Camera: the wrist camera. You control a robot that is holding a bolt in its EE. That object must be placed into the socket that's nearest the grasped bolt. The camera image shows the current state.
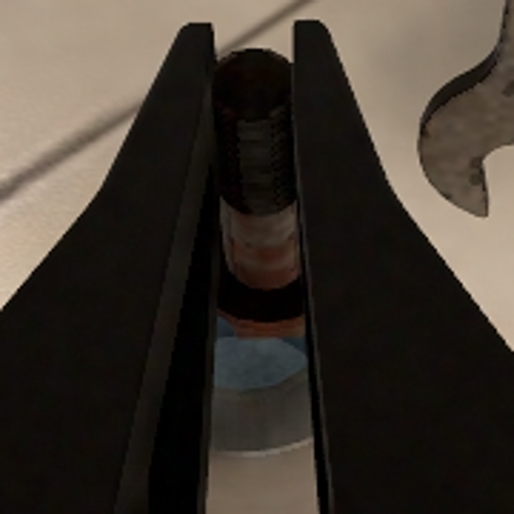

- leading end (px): (269, 292)
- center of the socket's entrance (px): (241, 311)
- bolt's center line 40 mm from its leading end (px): (253, 99)
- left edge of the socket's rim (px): (154, 315)
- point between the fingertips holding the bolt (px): (255, 58)
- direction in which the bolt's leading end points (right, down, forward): [0.11, 0.64, 0.76]
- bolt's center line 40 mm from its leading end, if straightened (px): (260, 93)
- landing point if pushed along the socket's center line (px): (270, 321)
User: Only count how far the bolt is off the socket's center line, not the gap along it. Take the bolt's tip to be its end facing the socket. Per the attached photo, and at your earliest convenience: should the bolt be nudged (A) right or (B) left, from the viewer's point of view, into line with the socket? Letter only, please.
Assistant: B
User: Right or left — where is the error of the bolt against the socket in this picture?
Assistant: Right
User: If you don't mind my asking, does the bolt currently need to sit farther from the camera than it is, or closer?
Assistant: farther
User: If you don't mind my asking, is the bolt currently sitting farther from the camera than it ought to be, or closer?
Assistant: closer
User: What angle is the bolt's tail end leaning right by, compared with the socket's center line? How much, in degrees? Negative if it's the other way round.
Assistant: -1.0
